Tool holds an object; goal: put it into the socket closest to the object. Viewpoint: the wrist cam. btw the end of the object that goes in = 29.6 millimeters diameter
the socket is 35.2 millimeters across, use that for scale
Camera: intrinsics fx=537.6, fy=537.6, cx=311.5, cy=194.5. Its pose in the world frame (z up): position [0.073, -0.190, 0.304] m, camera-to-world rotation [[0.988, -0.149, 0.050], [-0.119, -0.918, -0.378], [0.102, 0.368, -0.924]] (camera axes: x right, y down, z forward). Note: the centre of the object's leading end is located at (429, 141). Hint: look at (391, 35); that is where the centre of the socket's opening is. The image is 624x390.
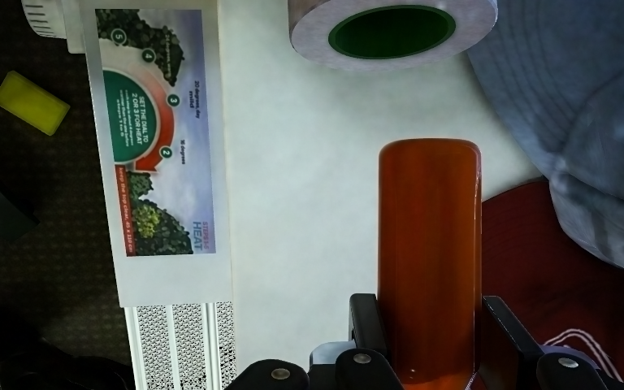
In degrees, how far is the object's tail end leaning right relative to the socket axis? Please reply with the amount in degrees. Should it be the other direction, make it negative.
-5

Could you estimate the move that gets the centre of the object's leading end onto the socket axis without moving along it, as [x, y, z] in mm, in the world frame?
[-7.7, -2.1, -5.3]

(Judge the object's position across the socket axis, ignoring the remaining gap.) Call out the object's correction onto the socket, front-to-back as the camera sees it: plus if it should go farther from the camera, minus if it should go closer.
+4 mm

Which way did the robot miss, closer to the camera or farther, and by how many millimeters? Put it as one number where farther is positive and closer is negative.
-4 mm

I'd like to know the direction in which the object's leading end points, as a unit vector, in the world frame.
[0.15, 0.92, -0.37]

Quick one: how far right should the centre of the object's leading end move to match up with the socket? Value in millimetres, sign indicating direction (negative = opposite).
-9

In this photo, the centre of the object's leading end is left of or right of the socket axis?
right

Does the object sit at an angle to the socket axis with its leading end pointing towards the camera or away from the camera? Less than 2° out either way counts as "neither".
towards

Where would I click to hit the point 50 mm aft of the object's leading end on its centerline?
(428, 312)

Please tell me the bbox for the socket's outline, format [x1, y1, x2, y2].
[334, 8, 448, 57]

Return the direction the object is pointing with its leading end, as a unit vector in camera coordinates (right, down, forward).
[0.01, -1.00, 0.00]

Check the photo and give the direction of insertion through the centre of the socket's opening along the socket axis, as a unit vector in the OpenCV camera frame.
[-0.05, -0.99, 0.13]

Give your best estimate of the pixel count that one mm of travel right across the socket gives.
3.3

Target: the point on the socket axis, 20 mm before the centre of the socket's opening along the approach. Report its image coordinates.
(395, 97)

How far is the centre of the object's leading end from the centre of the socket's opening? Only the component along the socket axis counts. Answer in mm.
36 mm

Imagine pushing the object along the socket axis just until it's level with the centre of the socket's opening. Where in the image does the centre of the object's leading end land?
(419, 26)
